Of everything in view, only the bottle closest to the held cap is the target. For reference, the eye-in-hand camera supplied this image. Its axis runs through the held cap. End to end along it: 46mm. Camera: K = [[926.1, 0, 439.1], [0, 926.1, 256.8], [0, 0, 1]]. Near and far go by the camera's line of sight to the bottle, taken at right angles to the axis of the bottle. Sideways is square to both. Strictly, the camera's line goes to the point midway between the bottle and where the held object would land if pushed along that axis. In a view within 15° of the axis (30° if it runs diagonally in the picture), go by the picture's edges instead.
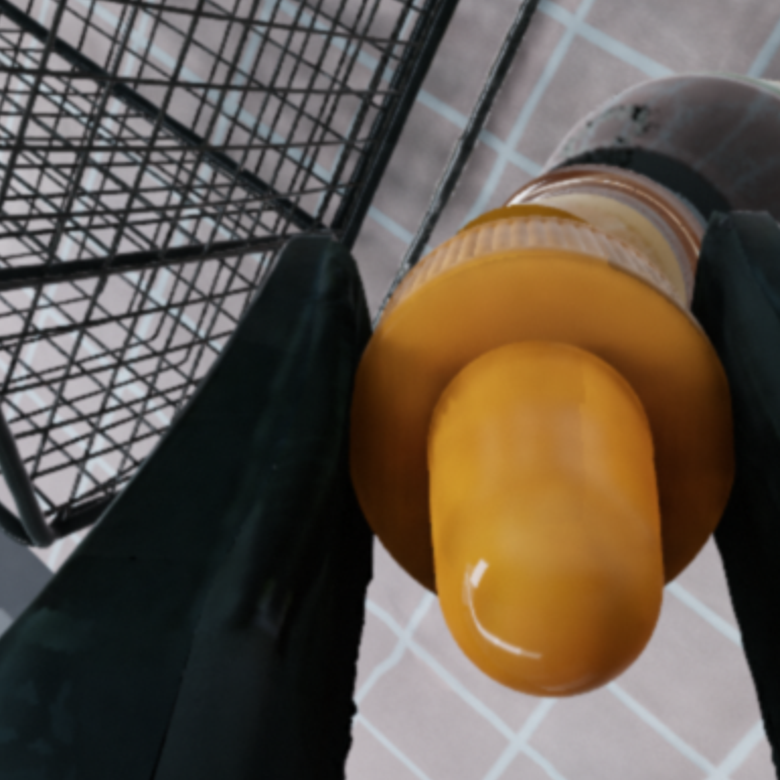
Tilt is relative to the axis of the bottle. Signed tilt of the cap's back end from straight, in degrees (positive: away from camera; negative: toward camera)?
-21°

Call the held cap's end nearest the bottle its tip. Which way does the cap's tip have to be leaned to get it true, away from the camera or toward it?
Toward

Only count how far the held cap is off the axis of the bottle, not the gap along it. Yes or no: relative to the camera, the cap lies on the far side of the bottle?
No

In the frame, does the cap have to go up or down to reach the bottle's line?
It has to go up in the frame.

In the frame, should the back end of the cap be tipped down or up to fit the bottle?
up

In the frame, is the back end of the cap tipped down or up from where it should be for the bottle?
down

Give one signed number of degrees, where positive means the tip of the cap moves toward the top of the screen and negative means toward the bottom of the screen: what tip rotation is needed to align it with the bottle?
-11
